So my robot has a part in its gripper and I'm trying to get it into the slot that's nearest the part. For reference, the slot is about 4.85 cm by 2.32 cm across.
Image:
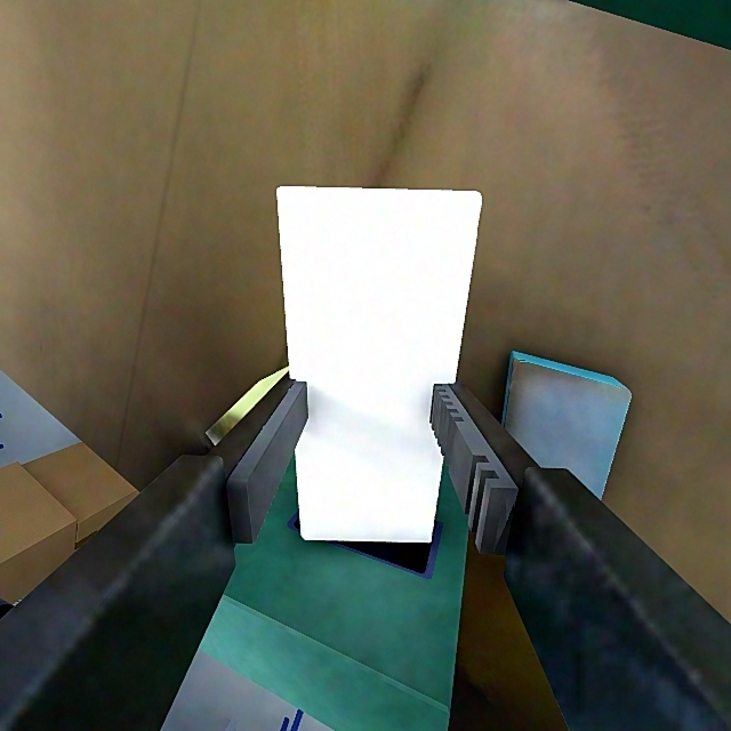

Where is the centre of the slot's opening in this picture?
(365, 524)
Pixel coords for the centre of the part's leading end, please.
(366, 520)
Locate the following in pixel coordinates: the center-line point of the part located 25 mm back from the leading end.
(367, 464)
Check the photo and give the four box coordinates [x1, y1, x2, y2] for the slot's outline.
[291, 488, 436, 574]
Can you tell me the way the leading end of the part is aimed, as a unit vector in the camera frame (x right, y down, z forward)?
[-0.02, 0.94, 0.35]
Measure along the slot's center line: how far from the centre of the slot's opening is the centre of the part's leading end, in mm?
2 mm
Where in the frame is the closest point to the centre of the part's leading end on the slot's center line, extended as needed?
(365, 519)
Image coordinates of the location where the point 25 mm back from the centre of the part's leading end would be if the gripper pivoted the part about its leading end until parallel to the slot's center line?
(368, 460)
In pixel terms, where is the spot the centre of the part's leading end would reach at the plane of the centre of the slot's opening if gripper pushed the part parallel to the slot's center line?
(366, 525)
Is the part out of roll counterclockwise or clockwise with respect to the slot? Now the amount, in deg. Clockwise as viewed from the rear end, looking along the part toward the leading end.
22° counterclockwise
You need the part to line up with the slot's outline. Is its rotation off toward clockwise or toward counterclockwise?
It's off toward counterclockwise.
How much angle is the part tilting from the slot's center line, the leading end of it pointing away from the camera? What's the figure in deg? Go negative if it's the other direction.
+5
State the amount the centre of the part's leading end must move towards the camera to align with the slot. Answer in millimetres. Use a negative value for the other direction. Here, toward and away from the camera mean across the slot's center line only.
-1
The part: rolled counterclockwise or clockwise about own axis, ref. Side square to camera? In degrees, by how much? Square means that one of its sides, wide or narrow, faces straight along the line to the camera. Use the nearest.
2° counterclockwise
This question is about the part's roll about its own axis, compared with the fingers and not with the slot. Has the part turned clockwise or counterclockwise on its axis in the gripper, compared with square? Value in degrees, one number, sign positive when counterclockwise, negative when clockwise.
+1
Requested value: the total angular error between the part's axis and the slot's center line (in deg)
5
